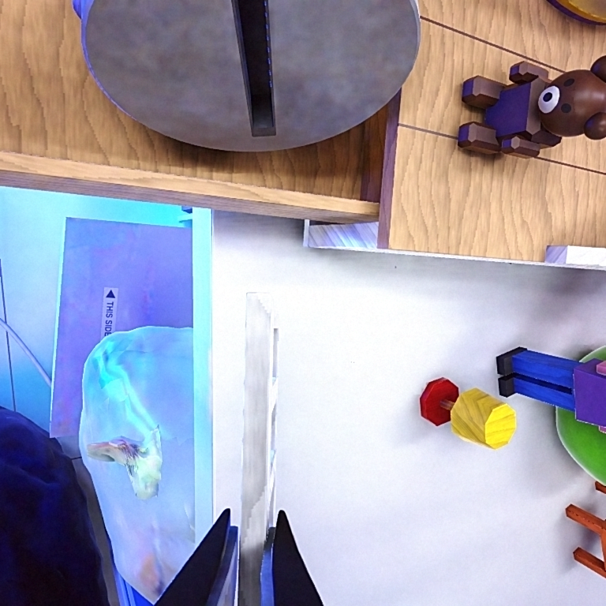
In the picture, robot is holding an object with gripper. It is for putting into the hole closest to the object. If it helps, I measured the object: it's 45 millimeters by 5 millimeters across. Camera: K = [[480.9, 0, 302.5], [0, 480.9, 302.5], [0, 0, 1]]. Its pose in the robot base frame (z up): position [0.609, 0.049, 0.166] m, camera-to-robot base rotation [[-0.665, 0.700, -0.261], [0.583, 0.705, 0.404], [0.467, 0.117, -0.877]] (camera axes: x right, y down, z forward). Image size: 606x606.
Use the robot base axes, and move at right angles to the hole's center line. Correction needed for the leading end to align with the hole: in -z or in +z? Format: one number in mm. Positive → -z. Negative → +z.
-14.9

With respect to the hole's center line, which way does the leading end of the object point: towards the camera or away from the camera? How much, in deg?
6° towards

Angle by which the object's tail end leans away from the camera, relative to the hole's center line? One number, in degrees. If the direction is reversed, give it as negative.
6

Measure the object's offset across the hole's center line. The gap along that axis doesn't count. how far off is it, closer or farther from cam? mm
farther, 16.5 mm

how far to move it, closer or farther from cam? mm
closer, 16.5 mm

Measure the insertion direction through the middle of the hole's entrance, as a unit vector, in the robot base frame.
[-0.68, -0.66, -0.31]

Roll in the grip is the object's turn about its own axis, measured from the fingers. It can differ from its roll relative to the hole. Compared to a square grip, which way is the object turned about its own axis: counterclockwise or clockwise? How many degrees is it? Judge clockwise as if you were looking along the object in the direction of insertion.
1° clockwise

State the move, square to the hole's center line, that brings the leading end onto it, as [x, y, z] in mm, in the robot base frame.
[0.1, -7.2, 14.9]

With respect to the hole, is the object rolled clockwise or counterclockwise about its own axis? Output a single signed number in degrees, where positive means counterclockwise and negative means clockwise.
1

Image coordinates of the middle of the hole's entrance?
(257, 73)

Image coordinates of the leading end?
(265, 301)

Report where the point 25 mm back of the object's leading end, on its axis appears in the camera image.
(263, 405)

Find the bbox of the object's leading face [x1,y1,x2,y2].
[245, 291, 279, 308]

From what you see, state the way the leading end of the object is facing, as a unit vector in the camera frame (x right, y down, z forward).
[0.02, -1.00, 0.08]

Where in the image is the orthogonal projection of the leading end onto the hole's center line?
(272, 285)

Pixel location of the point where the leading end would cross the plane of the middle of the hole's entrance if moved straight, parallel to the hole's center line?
(253, 114)

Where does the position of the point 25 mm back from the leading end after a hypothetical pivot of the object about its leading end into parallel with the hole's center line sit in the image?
(273, 406)

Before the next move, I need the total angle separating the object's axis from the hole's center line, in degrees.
8
